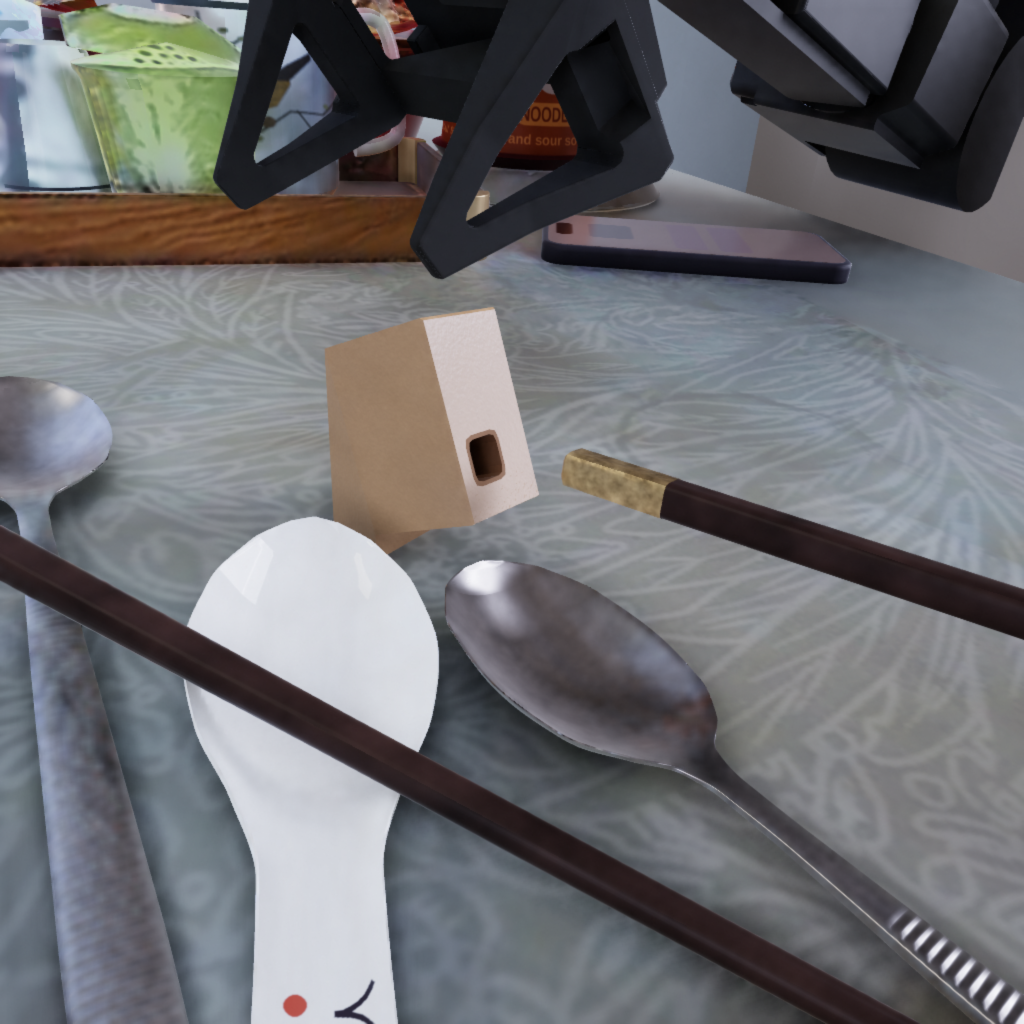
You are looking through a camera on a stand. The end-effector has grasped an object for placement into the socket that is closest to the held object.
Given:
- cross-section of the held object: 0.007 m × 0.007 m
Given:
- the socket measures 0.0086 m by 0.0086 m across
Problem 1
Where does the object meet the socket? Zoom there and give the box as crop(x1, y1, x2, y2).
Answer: crop(390, 360, 710, 680)
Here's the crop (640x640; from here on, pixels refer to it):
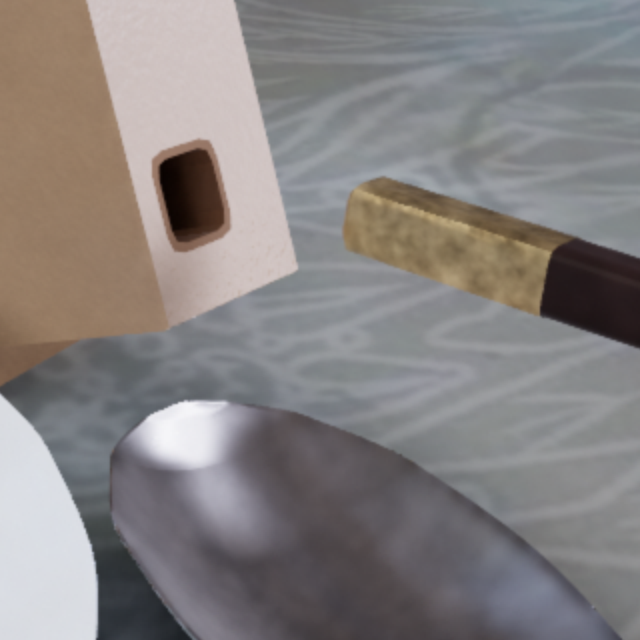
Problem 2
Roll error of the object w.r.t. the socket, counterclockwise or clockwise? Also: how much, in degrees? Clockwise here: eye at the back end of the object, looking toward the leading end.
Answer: 2.9 degrees clockwise
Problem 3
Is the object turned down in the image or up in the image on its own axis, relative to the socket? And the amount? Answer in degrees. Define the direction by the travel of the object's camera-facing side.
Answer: 2.9 degrees up
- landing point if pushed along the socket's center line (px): [245, 227]
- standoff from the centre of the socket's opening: 14.3 mm
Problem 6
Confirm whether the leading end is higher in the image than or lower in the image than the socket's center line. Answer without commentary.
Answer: lower
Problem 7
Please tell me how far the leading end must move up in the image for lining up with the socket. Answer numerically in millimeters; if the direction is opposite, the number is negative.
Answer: 4.0
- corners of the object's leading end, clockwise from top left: [344, 183], [382, 170], [371, 237], [334, 251]
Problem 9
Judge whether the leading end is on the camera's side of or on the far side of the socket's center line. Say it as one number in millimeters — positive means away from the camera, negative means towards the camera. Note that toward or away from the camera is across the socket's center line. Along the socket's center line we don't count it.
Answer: 7.6
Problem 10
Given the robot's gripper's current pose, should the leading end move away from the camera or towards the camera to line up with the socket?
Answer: towards
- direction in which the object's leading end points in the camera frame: [-0.80, -0.30, 0.51]
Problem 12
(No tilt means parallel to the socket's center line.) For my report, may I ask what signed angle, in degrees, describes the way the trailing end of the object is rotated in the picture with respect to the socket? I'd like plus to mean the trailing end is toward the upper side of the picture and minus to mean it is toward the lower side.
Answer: -23.1°
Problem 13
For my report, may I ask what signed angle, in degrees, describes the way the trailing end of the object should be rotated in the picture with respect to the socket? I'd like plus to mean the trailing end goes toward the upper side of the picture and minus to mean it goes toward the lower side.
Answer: +23.1°
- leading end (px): [358, 210]
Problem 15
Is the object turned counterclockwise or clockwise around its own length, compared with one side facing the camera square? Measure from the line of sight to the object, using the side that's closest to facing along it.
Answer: counterclockwise
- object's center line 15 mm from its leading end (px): [493, 255]
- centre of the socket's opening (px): [192, 195]
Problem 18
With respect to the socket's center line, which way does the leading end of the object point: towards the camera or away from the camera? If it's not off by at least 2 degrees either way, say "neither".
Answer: towards
